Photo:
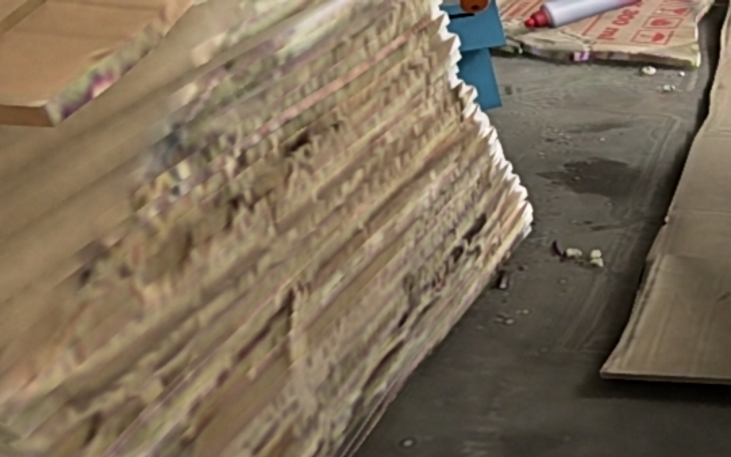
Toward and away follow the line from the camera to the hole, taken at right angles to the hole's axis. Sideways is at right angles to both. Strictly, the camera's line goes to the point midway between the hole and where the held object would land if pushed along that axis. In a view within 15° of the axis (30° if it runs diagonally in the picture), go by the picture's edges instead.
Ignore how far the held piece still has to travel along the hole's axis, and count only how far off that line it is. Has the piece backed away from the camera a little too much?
Yes

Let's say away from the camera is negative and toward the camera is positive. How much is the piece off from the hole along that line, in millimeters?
-2 mm

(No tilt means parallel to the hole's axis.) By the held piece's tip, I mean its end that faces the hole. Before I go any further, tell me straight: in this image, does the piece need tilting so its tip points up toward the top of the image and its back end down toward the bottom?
Yes

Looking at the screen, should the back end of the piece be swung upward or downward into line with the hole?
downward

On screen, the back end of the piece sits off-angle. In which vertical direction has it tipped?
Up
